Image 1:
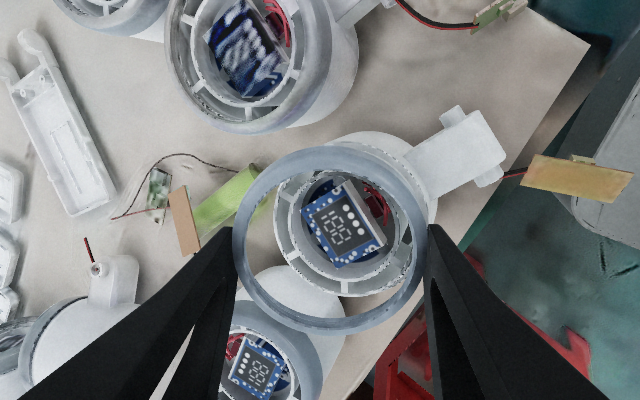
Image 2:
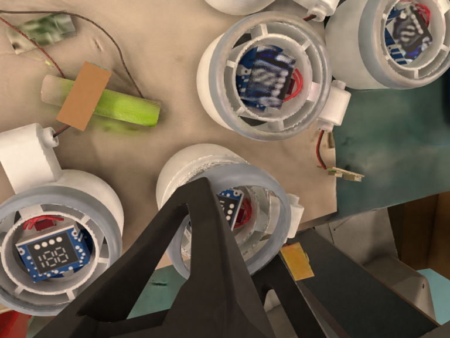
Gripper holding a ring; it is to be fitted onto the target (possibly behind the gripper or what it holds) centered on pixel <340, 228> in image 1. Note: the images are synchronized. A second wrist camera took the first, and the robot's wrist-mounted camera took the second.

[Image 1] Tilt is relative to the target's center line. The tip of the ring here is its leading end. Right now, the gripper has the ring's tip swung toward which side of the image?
Left
